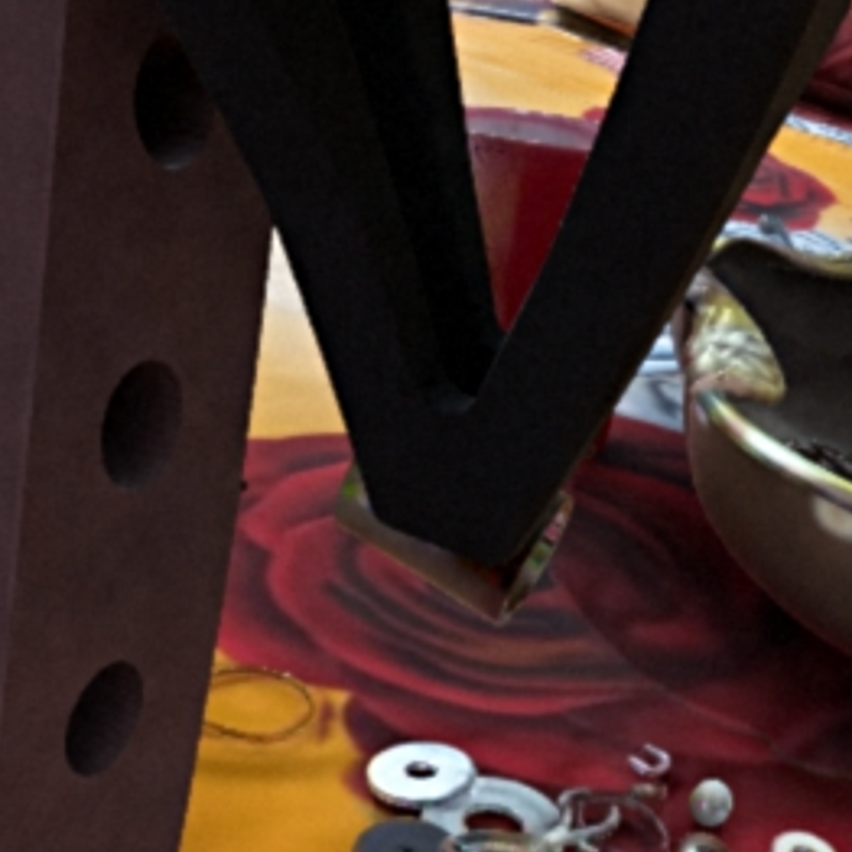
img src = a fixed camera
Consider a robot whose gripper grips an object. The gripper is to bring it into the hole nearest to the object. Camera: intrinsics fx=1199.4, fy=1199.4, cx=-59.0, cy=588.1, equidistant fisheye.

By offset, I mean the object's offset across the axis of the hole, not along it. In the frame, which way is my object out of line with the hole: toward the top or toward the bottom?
top
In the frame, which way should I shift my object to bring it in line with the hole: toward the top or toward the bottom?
bottom
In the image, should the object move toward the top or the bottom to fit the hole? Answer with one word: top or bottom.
bottom
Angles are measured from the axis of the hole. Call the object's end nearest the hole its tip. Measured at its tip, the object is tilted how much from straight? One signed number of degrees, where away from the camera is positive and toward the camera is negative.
-7°
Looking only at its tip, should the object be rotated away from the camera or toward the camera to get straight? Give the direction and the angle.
Away from the camera, 7°
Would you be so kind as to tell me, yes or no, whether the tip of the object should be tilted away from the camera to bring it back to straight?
Yes
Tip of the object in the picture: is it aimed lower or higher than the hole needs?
higher
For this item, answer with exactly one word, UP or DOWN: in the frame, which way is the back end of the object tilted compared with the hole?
DOWN
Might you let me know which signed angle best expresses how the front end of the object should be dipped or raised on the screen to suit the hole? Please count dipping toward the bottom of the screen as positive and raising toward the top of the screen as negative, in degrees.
+14°
